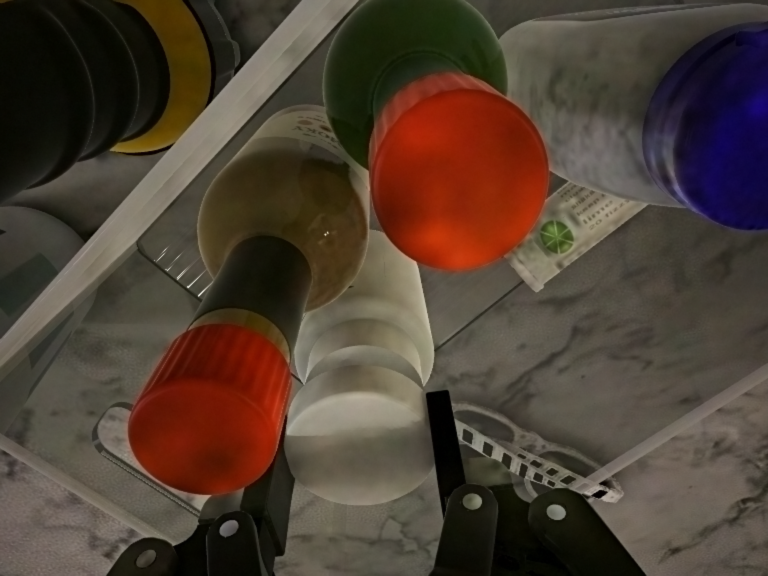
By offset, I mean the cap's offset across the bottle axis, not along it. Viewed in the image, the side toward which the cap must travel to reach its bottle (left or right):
Right
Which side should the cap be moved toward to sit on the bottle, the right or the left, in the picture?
right
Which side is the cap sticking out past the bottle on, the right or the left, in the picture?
left
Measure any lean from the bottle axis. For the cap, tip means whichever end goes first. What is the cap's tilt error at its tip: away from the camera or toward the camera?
The tip is off by 2.8° toward the camera.
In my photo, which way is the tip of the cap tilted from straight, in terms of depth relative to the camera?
Toward the camera
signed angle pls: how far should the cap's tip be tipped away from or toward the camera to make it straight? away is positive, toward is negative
+2.8°
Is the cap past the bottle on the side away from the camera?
Yes
